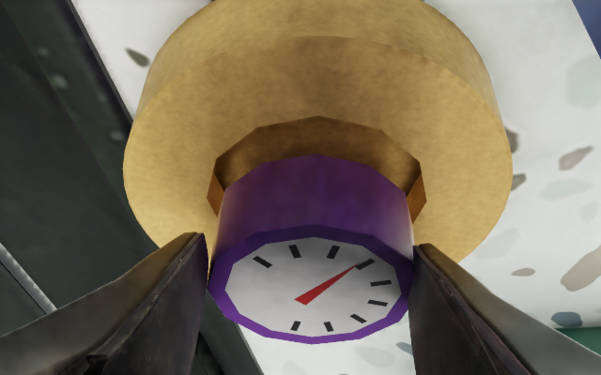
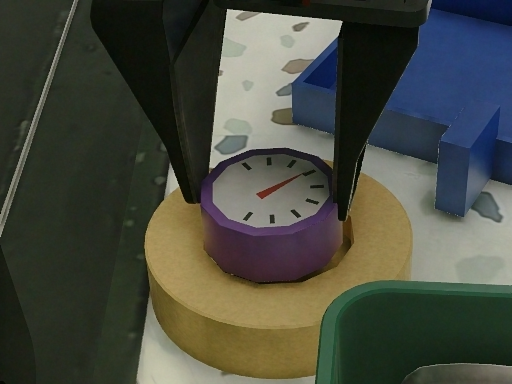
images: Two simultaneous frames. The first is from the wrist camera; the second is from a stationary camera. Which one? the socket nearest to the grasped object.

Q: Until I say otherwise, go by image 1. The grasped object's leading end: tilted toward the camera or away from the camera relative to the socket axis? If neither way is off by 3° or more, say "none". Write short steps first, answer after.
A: If it were straight, the grasped object would be seen about 50° from end-on
It's seen about 50° from end-on
Its rear end leans 50 - 50 = 0°
=> none

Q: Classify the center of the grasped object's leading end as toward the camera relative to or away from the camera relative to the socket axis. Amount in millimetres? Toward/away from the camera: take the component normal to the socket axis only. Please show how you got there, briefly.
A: Image 1: leading end at [314, 222], socket at [316, 199]
Image 2: leading end at [273, 235], socket at [278, 232]
Let g be the gap along the axis, d the offset away from image 1's camera, and s the offset to the right in image 1
s ≈ -0.5 mm
In image 1 it looks 5.6 mm out along the axis: 0.74 g + 0.67 d = 5.6
In image 2 it looks -0.8 mm out along the axis: 0.77 g - 0.62 d - 0.15 s = -0.8
Solving: g = 3.0 mm, d = 5.1 mm
=> Away, 5.1 mm
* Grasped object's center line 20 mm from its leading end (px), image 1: [313, 291]
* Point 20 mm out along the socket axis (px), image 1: [316, 266]
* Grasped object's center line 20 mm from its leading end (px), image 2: [270, 189]
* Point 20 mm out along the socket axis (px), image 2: [276, 186]
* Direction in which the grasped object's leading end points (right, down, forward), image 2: [0.05, 0.78, 0.62]
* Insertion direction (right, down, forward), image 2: [0.04, 0.79, 0.61]
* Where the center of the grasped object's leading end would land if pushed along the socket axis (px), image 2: [273, 242]
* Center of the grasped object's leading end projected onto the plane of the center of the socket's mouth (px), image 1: [314, 213]

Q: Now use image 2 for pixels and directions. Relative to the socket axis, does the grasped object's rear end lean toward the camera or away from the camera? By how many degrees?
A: 0°

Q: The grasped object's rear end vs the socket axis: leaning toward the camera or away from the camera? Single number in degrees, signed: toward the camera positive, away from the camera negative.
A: 0
